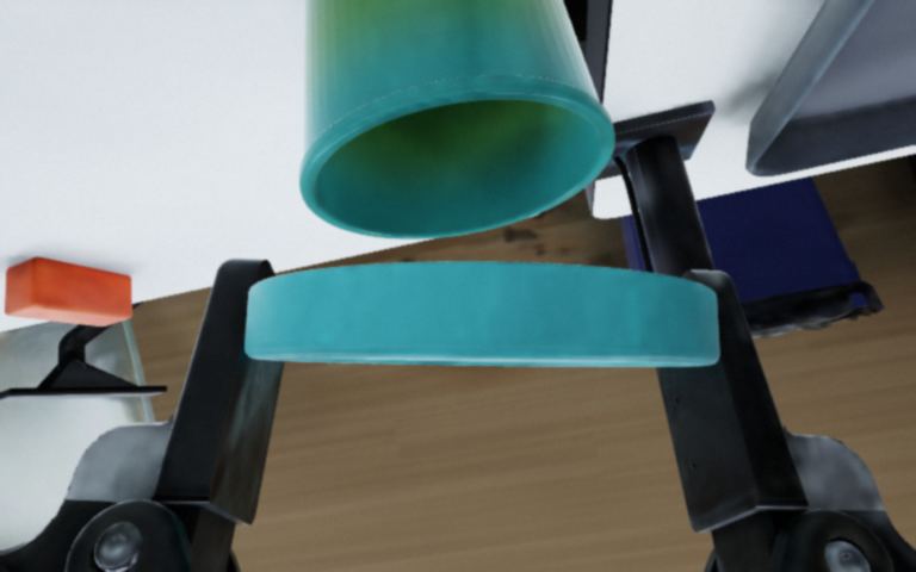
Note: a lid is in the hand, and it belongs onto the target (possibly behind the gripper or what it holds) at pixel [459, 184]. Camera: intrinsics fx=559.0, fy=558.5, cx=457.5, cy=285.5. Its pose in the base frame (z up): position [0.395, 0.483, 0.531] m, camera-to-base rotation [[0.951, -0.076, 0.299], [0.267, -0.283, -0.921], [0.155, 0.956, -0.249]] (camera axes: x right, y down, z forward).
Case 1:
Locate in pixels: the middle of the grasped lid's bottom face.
(478, 302)
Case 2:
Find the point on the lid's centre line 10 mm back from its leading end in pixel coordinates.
(478, 363)
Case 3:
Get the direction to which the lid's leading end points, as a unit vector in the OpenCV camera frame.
[0.02, -0.99, 0.15]
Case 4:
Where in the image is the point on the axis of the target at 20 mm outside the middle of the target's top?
(474, 272)
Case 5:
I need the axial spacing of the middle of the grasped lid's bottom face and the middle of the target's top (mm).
30.8 mm
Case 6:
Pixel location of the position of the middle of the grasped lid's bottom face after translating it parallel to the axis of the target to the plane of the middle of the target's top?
(450, 138)
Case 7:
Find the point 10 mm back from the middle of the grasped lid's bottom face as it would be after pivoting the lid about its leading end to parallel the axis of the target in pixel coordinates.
(488, 362)
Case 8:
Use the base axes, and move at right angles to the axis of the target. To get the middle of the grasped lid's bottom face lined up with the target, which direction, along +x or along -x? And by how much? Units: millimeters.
+x, 7.0 mm
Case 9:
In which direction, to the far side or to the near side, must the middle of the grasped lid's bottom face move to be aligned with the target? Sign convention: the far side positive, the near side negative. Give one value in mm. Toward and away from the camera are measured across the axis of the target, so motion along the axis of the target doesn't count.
20.0
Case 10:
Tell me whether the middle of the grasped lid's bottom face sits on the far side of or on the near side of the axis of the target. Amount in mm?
Near side, 20.0 mm
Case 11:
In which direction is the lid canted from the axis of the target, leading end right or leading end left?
Right
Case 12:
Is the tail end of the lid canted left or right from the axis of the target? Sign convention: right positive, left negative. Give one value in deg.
-10.2
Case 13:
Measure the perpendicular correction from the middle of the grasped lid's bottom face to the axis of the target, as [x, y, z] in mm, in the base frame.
[7.0, -18.8, 0.0]
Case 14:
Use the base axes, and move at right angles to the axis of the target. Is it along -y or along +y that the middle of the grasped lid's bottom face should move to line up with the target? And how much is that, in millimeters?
-y, 18.8 mm
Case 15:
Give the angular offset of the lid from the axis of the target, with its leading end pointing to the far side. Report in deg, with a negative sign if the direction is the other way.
-5.2
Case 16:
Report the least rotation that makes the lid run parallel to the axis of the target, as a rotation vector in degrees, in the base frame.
[-8, 8, 0]
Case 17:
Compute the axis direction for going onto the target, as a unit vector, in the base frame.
[0.00, 0.00, -1.00]
